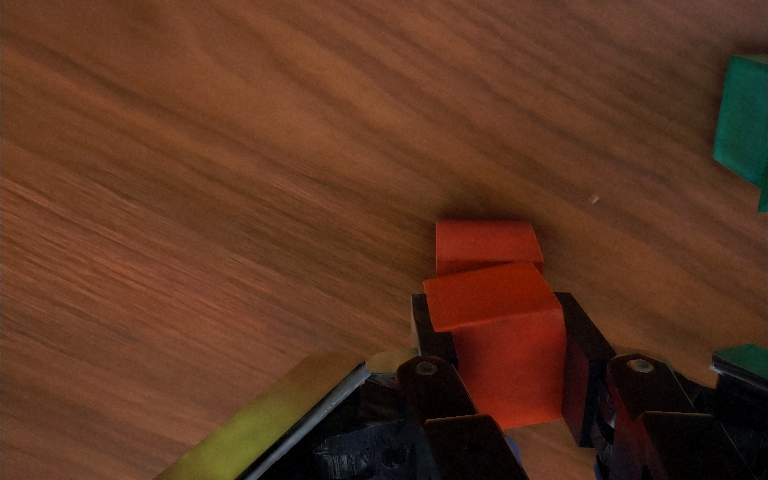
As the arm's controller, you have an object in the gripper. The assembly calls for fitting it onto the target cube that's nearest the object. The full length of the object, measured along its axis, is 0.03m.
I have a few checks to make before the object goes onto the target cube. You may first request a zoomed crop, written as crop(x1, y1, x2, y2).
crop(380, 210, 630, 460)
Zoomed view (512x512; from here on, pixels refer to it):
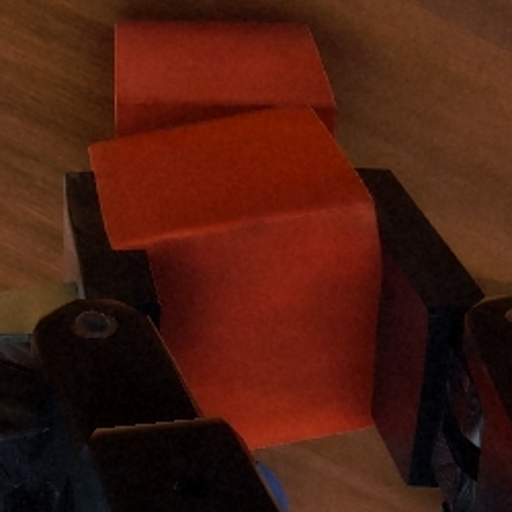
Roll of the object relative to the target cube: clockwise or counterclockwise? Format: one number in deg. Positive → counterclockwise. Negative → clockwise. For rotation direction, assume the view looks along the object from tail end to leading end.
9.9
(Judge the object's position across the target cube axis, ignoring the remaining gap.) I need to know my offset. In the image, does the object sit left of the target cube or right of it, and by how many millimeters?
Left of it, 1 mm
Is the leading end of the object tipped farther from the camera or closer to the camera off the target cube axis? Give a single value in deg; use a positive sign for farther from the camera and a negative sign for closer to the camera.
3.3
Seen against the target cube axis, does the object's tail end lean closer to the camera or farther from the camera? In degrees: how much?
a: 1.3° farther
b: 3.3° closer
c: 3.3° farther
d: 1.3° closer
b
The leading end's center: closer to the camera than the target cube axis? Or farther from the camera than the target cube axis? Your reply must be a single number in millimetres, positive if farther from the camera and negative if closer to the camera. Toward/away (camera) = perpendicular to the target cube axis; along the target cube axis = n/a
1
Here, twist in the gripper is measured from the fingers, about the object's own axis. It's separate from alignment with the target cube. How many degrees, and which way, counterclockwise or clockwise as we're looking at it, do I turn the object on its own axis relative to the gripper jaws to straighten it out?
11.0 degrees clockwise
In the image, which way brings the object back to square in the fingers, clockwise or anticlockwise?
clockwise
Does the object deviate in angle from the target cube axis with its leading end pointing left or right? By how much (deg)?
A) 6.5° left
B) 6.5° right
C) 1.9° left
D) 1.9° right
A
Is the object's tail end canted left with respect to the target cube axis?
no
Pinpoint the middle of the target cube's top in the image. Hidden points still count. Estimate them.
(221, 203)
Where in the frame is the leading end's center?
(212, 219)
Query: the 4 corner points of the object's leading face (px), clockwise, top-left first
(86, 141), (308, 99), (334, 294), (122, 333)
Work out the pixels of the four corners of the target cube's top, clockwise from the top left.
(114, 100), (338, 103), (323, 300), (112, 295)
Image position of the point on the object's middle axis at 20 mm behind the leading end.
(241, 291)
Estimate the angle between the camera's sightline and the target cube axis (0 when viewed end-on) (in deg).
28.6
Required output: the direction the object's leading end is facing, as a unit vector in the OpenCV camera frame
[-0.02, -0.31, 0.95]
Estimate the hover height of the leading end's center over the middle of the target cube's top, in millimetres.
3
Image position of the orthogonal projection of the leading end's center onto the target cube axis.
(222, 213)
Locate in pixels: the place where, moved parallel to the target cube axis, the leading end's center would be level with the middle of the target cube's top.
(211, 209)
